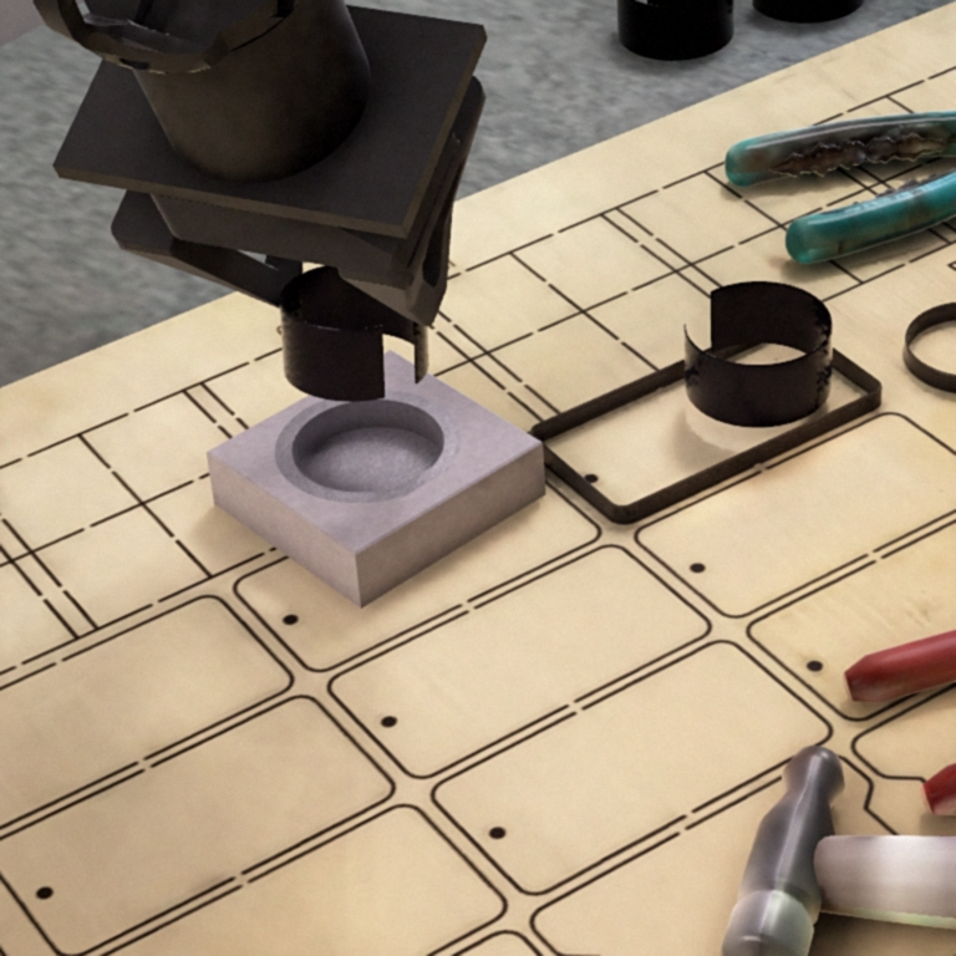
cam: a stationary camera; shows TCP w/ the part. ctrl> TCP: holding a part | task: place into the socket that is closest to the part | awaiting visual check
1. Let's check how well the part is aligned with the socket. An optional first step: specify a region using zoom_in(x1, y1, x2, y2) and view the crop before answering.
zoom_in(160, 210, 480, 530)
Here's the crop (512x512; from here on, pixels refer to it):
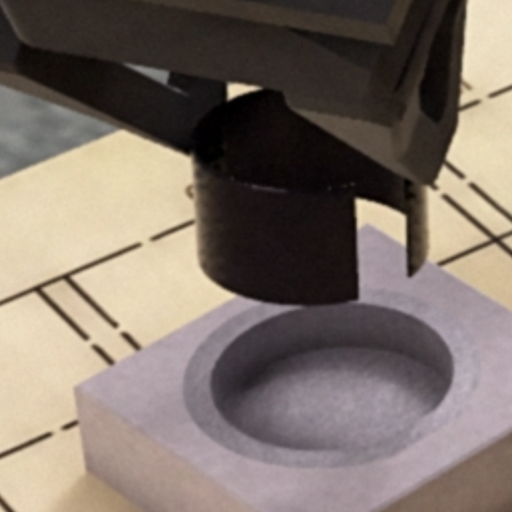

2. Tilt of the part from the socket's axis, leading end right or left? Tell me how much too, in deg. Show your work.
Leading end at (313, 248)
20 mm back along its center line: (309, 153)
If it were straight, that would be at (303, 160)
The difference has a component of 6.4 px right
At about 5.43 px/mm, that's 6.4 / 5.43 = 1.2 mm
Its top leans asin(1.2 / 20) = 3° that way, so its leading end points left
Answer: left, 3 deg

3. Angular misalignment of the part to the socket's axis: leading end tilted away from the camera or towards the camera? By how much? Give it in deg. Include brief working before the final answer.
Leading end at (313, 248)
20 mm back along its center line: (309, 153)
If it were straight, that would be at (303, 160)
The difference has a component of 6.8 px away from the camera
At about 3.04 px/mm, that's 6.8 / 3.04 = 2.2 mm
Its top leans asin(2.2 / 20) = 6° that way, so its leading end points towards the camera
Answer: towards, 6 deg

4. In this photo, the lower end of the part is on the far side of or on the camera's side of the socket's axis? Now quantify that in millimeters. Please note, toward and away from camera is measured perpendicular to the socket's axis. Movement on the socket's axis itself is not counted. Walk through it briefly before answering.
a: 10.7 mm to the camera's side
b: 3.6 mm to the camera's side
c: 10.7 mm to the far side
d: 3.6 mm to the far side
Leading end at (313, 248), socket at (331, 375)
Gap along the axis ≈ 27.2 mm
Pushed straight in, it lands at (325, 364)
Its miss has a component of 11.3 px away from the camera
Scale that way ≈ 3.15 px/mm
Offset = 11.3 / 3.15 = 3.6 mm
Answer: d

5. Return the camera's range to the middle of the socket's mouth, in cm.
84.3 cm

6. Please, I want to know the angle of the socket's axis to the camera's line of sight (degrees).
53 deg

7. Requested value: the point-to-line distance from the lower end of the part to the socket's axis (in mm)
3.7 mm
